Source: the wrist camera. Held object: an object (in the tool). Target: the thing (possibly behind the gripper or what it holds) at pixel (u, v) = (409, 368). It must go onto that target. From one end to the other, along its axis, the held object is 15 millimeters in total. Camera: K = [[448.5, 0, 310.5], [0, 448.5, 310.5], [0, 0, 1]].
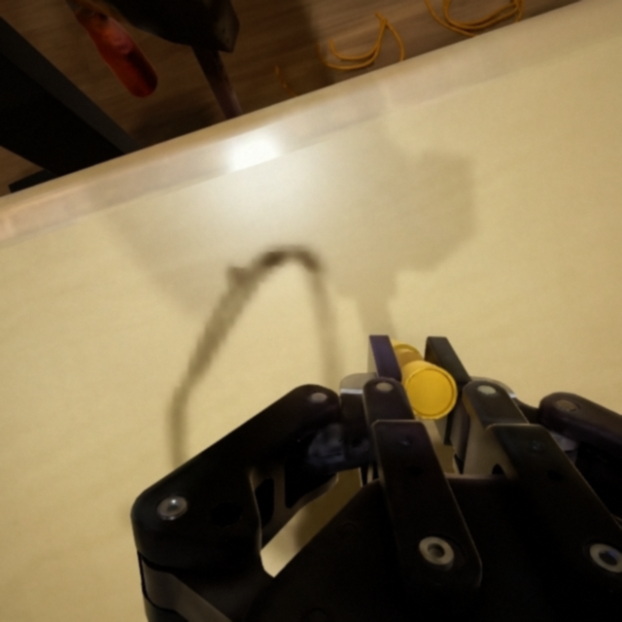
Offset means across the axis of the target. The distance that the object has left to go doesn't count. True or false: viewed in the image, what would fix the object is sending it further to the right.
False
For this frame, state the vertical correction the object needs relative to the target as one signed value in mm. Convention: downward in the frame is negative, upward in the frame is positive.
+4.1 mm
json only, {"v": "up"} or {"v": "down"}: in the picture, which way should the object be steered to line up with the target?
{"v": "up"}
